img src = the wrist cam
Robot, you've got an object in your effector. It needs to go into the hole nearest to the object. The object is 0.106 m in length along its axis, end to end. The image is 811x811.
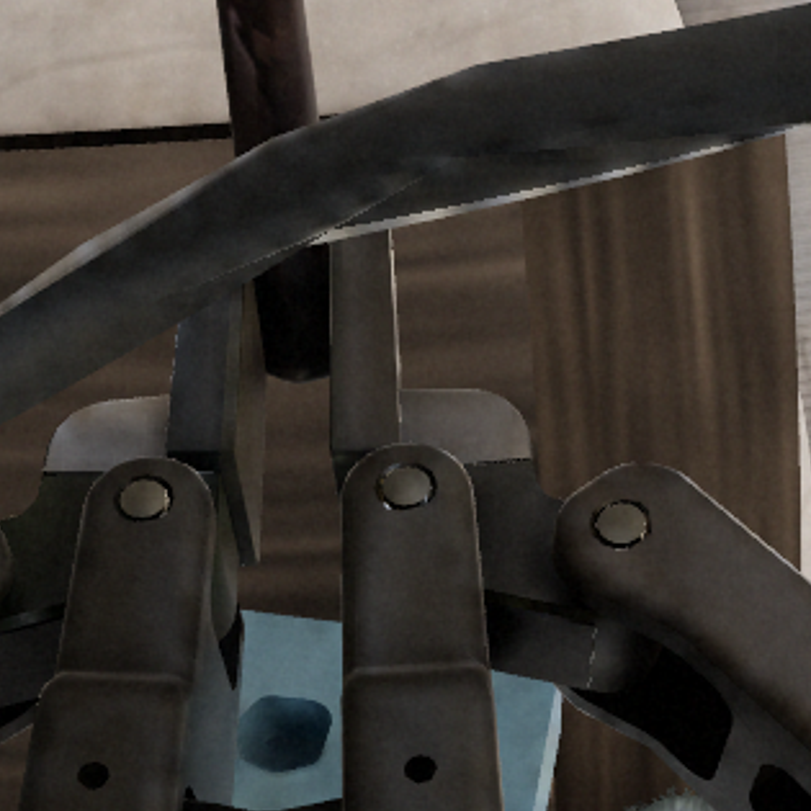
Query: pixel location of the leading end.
(304, 349)
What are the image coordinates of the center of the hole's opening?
(283, 732)
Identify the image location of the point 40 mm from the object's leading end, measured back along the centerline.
(272, 91)
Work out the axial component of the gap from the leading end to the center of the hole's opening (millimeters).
78 mm
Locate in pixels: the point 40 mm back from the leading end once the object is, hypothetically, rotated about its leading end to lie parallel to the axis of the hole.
(269, 55)
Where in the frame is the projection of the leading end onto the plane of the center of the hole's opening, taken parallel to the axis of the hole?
(351, 732)
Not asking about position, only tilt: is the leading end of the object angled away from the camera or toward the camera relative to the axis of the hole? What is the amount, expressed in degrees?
away, 10°
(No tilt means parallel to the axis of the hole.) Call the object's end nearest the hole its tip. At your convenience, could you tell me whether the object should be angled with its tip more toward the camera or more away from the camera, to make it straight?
Toward
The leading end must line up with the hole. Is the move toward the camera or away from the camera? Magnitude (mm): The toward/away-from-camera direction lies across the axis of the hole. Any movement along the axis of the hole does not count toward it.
away, 2 mm
